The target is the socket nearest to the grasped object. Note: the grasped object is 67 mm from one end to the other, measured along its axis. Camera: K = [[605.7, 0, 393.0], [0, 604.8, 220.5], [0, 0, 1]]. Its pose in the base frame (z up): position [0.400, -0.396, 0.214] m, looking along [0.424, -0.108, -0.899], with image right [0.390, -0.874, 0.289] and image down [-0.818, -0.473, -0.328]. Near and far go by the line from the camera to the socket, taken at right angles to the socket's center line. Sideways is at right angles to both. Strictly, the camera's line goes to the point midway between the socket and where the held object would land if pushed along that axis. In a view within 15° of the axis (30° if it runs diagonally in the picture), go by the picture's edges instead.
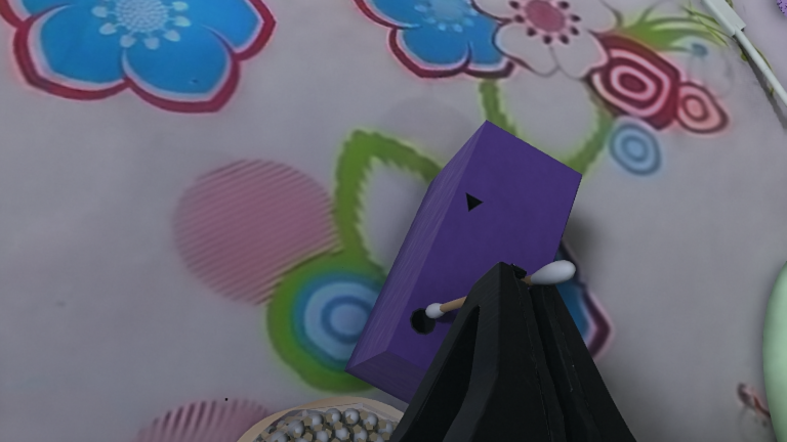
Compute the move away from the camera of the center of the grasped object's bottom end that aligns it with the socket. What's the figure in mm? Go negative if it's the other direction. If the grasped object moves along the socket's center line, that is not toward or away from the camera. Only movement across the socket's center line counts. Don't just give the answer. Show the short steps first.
Leading end at (429, 312), socket at (422, 321)
Gap along the axis ≈ 2.3 mm
Pushed straight in, it lands at (426, 314)
Its miss has a component of 6.9 px farther from the camera
Scale that way ≈ 3.31 px/mm
Offset = 6.9 / 3.31 = 2.1 mm
Answer: -2.1

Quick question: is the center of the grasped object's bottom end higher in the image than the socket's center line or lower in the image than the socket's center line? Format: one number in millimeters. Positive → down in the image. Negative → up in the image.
-1.2

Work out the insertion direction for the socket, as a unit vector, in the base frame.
[0.00, 0.00, -1.00]

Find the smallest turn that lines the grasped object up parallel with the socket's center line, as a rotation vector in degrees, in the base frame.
[-4, 3, 0]

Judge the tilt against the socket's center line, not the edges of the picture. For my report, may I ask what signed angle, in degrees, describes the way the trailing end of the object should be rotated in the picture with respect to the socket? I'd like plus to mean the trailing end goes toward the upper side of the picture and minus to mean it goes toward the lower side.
+5°

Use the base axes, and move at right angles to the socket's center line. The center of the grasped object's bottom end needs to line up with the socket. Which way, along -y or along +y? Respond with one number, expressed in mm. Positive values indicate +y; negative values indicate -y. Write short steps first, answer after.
Move down in the image ≈ 1.2 mm, along [-0.59, -0.81, 0.00]
Move farther from the camera ≈ -2.1 mm, along [0.81, -0.59, 0.00]
y: 1.2 × -0.81 + -2.1 × -0.59 = 0.3 mm
Answer: +0.3

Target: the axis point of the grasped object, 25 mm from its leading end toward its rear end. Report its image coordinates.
(468, 300)

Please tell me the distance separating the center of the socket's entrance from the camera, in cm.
17.1 cm

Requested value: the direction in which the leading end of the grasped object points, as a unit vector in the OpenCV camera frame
[-0.32, 0.25, 0.91]

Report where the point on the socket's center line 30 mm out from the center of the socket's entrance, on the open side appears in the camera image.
(465, 298)

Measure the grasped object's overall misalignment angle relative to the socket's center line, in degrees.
5
